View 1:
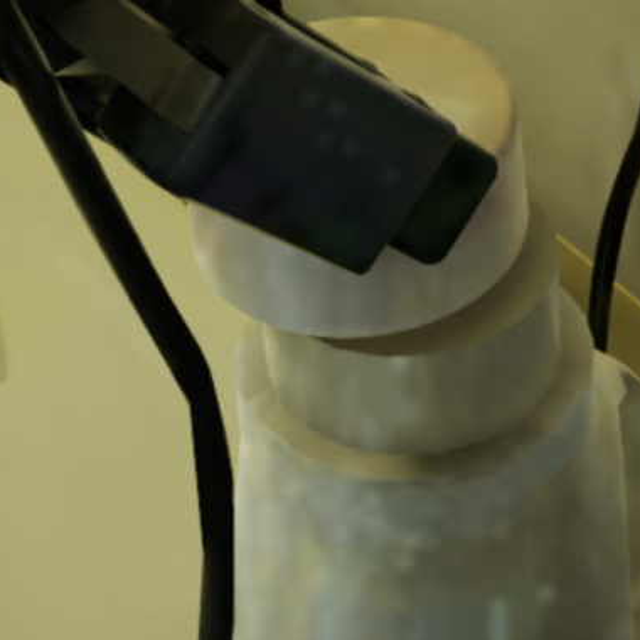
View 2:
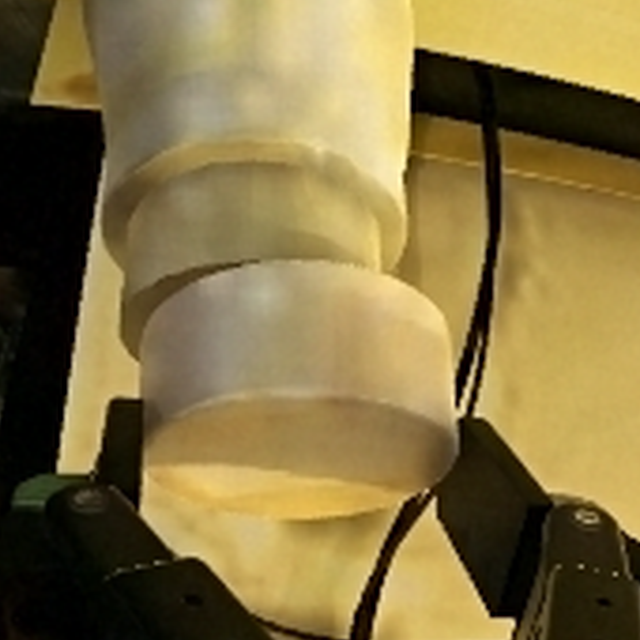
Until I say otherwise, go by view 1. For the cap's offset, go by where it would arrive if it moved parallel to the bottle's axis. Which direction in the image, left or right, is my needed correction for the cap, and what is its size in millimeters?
Right, 8.1 mm
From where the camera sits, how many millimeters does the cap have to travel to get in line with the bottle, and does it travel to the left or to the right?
8.1 mm, to the right
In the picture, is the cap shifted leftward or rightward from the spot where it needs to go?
It's shifted leftward.
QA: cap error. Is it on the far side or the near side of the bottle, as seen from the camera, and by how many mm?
Far side, 4.2 mm
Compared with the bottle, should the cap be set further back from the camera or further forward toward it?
Further forward
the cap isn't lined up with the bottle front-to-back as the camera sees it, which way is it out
back, away from the camera
